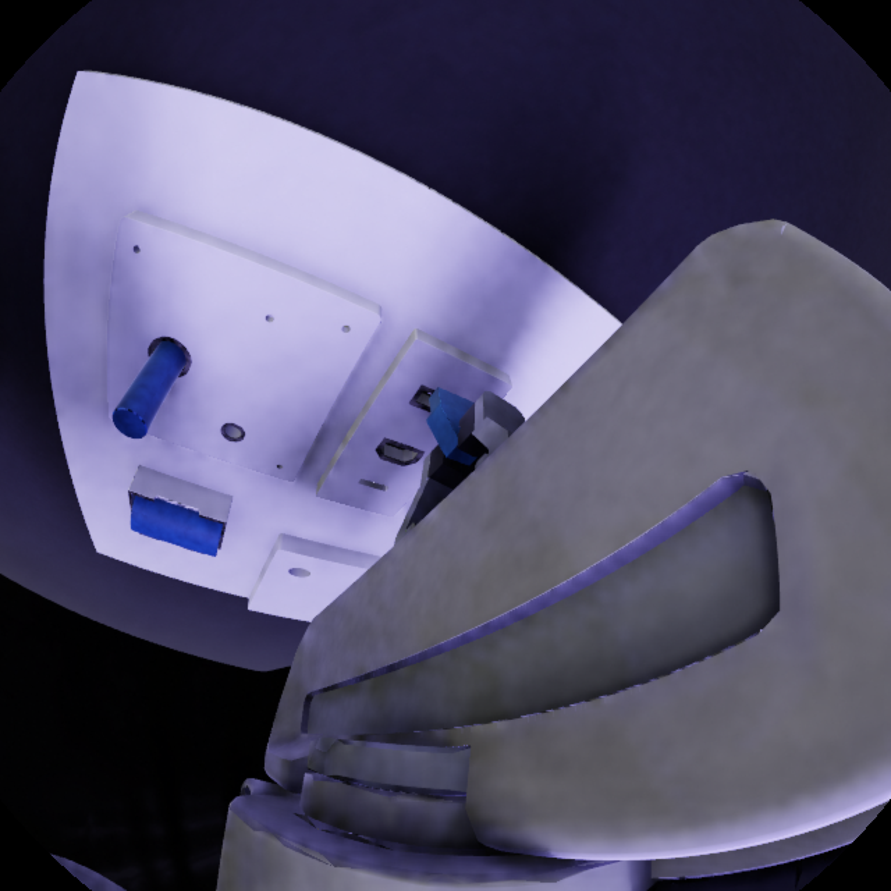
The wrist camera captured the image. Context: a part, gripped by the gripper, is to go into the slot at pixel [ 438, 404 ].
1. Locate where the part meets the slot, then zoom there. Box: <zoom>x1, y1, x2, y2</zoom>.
<zoom>330, 290, 560, 520</zoom>
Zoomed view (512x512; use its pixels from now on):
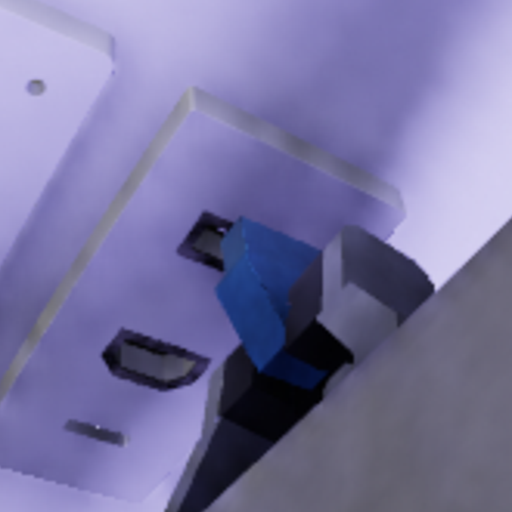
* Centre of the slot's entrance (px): [241, 253]
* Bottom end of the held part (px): [276, 247]
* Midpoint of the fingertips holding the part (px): [317, 314]
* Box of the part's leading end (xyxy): [220, 215, 330, 277]
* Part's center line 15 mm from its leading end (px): [289, 309]
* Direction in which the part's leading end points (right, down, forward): [-0.12, -0.73, 0.67]
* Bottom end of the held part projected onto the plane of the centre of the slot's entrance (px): [264, 184]

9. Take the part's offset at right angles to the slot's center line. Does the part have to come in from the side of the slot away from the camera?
No

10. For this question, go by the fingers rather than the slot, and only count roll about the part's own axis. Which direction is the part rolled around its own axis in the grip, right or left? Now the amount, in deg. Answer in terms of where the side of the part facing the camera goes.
1° left

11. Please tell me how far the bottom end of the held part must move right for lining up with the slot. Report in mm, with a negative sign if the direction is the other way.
-6

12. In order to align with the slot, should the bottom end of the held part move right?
No

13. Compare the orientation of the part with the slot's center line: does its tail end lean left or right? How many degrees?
1° right
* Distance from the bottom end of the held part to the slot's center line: 18 mm
